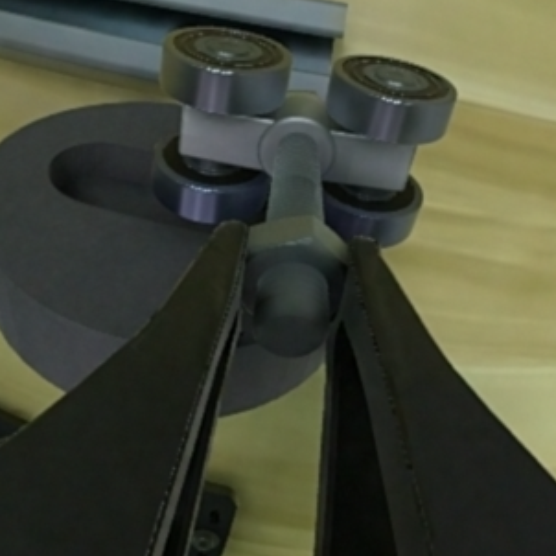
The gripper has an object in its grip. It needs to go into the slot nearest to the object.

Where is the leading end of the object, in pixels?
[283, 203]
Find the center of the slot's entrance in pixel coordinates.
[173, 188]
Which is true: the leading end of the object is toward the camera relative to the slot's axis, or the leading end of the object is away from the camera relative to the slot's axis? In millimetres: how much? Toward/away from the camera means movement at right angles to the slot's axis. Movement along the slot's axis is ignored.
Toward, 4 mm
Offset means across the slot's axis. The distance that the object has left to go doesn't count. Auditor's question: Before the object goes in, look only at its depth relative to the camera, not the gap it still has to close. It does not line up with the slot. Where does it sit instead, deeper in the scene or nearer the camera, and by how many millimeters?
Nearer the camera, 4 mm
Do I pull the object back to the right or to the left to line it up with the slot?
left
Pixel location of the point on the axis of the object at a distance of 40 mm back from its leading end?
[308, 83]
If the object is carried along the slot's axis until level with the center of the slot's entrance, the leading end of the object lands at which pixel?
[281, 213]
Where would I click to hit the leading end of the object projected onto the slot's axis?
[174, 178]
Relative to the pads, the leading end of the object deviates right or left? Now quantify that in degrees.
Left, 2.1 deg
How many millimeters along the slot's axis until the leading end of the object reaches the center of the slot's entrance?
4 mm
